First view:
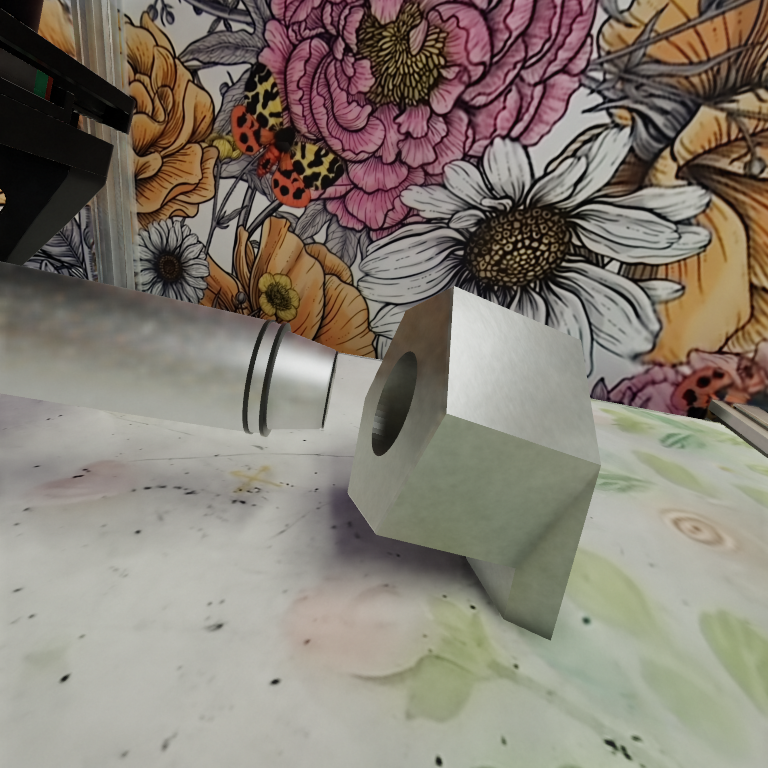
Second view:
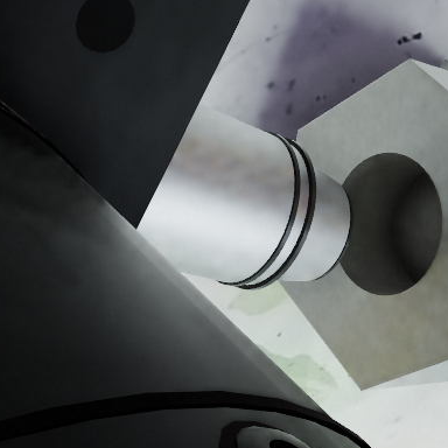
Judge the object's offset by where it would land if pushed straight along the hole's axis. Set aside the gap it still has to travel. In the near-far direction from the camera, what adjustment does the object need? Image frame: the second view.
Move it nearer the camera.
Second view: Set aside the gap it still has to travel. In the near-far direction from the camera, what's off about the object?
It's too far from the camera.
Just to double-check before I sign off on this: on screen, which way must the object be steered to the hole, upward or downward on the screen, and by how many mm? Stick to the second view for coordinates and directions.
Upward, 3.1 mm
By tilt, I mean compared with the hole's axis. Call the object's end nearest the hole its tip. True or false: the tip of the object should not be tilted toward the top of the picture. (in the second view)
False
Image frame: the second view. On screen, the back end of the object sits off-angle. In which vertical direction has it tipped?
Up
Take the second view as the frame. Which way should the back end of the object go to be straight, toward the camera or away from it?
Toward the camera, by 6°.
